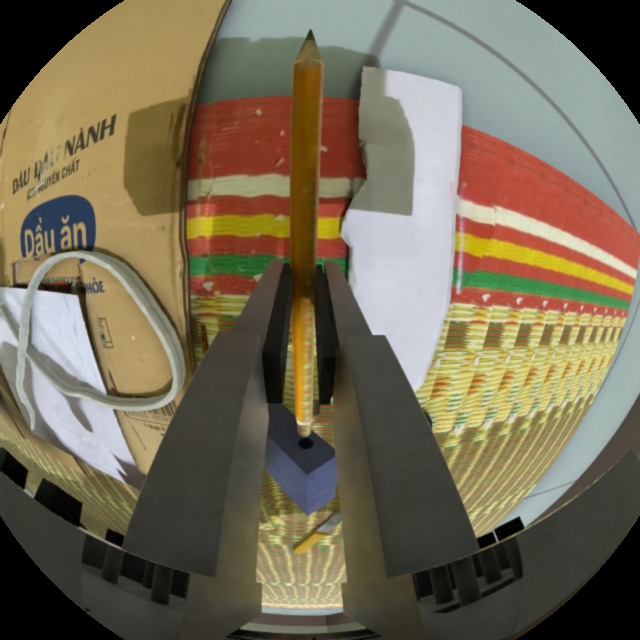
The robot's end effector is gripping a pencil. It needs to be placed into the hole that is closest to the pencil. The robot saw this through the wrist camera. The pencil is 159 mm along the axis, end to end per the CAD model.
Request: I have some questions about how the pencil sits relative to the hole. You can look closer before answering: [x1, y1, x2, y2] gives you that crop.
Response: [260, 390, 360, 490]
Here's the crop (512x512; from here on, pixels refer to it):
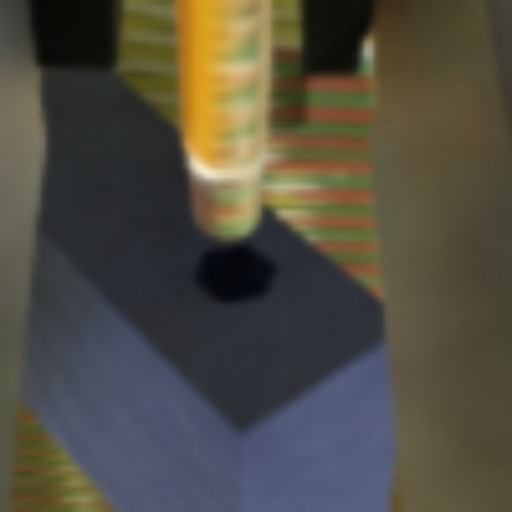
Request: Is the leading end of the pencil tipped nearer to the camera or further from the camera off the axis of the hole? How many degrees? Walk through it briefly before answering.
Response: If it were straight, the pencil would be seen about 44° from end-on
It's seen about 32° from end-on
Its back end leans 44 - 32 = 12° nearer to the camera, so its leading end points further from the camera
Final answer: 12° further
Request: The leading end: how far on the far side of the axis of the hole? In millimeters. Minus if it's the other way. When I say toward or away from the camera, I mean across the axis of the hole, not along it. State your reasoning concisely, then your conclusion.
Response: Leading end at (227, 214), hole at (235, 273)
Gap along the axis ≈ 11.5 mm
Pushed straight in, it lands at (228, 287)
Its miss has a component of 14.5 px nearer to the camera
Scale that way ≈ 6.84 px/mm
Offset = 14.5 / 6.84 = 2.1 mm
Final answer: -2.1
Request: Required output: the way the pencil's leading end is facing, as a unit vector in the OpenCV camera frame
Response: [-0.04, 0.83, 0.55]
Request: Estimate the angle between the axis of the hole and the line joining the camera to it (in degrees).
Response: 41
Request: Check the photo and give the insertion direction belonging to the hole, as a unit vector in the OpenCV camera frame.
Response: [-0.03, 0.93, 0.36]
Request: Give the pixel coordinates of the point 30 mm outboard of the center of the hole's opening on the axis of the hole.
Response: (233, 63)
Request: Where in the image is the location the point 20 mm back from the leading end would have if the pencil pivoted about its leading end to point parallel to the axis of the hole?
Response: (225, 65)
